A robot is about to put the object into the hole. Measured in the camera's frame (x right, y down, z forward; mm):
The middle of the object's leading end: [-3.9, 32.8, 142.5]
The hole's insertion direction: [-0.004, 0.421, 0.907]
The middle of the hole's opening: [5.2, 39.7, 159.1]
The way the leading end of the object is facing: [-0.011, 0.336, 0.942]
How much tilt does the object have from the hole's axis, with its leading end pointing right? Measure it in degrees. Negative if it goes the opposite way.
-0.4
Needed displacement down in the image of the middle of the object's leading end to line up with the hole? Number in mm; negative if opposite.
-0.7
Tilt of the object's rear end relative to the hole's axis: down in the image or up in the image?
Down
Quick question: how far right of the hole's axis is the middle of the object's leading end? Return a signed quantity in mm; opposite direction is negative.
-9.2
